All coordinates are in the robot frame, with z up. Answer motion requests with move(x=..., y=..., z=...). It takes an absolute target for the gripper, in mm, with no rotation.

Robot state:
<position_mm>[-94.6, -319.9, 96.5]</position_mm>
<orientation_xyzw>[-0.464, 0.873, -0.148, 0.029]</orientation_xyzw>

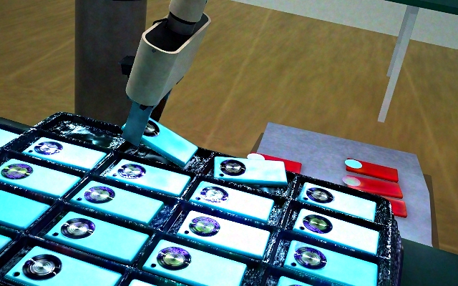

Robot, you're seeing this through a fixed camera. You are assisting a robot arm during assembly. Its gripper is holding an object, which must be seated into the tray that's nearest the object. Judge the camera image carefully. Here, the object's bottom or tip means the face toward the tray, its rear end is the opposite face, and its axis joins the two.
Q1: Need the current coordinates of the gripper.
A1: [-94.6, -319.9, 96.5]
